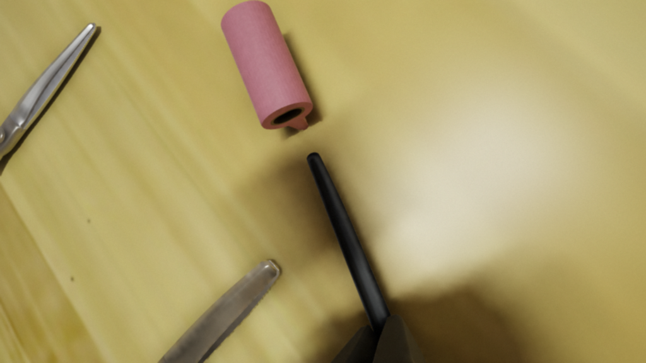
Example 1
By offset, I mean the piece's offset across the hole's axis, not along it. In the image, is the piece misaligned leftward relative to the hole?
No
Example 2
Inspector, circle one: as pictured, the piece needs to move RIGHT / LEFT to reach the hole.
Left
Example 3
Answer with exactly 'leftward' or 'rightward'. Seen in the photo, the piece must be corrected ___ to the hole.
leftward
